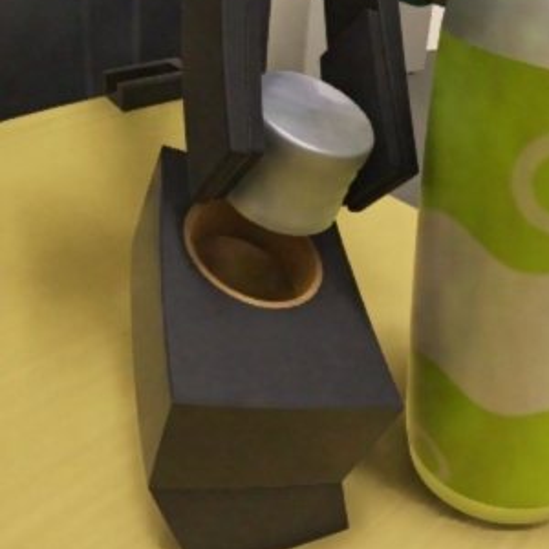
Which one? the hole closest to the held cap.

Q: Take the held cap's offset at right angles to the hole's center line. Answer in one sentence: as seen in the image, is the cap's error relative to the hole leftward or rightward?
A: Its error is leftward.
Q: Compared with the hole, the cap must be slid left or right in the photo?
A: Right
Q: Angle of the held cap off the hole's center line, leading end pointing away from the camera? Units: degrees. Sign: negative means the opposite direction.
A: +2
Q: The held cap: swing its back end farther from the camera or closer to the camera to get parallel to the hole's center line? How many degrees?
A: 2 deg farther
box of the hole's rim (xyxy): [189, 198, 316, 302]
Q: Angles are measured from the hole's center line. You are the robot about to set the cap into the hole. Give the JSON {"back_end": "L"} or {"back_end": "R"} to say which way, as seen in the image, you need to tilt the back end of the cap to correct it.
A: {"back_end": "R"}
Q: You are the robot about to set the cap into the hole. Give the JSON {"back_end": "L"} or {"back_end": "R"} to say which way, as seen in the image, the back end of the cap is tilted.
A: {"back_end": "L"}
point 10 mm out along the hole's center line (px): (269, 215)
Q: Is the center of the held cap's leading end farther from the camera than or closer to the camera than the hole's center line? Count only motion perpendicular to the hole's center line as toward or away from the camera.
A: farther
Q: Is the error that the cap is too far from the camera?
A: Yes
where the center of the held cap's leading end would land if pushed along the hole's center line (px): (252, 241)
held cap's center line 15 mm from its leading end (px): (300, 137)
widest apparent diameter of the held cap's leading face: 128 px
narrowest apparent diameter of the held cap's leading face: 77 px
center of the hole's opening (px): (254, 246)
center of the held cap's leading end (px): (276, 191)
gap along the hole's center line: 15.8 mm
